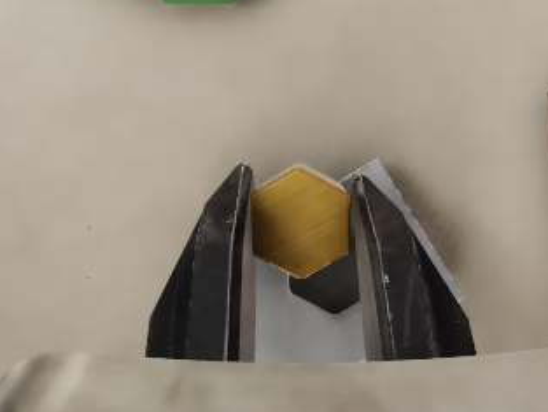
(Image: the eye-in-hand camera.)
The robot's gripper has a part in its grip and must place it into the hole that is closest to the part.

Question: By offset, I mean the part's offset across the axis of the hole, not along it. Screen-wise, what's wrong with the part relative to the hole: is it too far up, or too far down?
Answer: It's too far up on the screen.
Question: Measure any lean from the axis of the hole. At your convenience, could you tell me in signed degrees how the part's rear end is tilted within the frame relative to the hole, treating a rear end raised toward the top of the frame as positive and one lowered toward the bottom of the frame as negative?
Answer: -4.9°
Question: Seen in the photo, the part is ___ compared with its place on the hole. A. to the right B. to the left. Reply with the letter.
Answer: B
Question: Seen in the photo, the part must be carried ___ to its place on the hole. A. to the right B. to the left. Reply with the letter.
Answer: A
